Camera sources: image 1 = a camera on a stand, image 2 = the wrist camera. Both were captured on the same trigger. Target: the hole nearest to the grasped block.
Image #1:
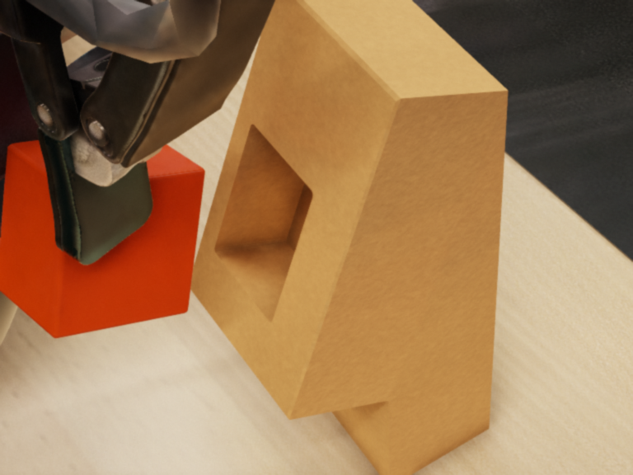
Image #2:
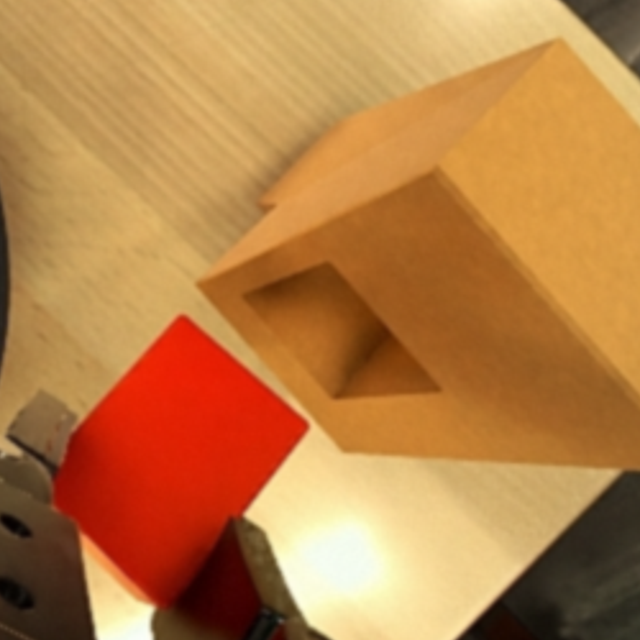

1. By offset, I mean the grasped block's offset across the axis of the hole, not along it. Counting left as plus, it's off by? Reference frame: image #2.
7.6 mm

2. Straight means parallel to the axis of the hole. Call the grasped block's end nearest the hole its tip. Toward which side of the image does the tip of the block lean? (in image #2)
Left

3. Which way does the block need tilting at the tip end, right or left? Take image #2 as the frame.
Right

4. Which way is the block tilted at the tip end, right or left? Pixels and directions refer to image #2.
Left
